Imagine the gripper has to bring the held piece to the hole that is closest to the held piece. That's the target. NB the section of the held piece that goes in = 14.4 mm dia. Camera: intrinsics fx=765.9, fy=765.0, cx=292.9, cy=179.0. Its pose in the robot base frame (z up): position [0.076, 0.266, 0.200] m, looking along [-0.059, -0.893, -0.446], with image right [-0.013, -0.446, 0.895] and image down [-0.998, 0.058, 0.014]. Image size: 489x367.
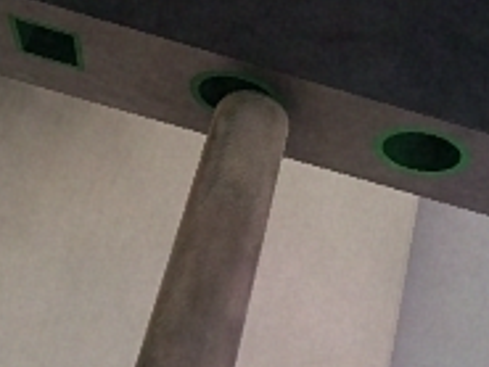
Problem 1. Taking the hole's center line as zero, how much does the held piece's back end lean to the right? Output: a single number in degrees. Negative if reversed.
0
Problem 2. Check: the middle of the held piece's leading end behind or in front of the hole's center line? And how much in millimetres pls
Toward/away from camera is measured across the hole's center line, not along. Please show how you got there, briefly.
Leading end at (254, 111), hole at (237, 99)
Gap along the axis ≈ 1.3 mm
Pushed straight in, it lands at (256, 105)
Its miss has a component of 0.7 px away from the viewer
Scale that way ≈ 2.54 px/mm
Offset = 0.7 / 2.54 = 0.3 mm
Final answer: Behind, 0.3 mm
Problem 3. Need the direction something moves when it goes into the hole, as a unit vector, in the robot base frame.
[0.85, -0.52, 0.00]
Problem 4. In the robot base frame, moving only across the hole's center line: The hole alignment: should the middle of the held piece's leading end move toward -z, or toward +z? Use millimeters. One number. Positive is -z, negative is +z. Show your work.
Move to the right ≈ -3.7 mm, along [-0.30, -0.49, 0.82]
Move away from the viewer ≈ -0.3 mm, along [-0.43, -0.70, -0.57]
z: -3.7 × 0.82 + -0.3 × -0.57 = -2.9 mm
Final answer: 2.9
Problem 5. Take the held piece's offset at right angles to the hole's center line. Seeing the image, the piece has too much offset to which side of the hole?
The right
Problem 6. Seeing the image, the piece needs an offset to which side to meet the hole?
The left
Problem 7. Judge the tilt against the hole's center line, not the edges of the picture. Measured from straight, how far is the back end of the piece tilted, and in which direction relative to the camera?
14°, toward the camera
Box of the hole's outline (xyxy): [199, 76, 276, 120]
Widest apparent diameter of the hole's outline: 81 px
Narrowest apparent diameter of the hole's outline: 39 px
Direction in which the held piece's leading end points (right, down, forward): [0.16, -0.77, 0.62]
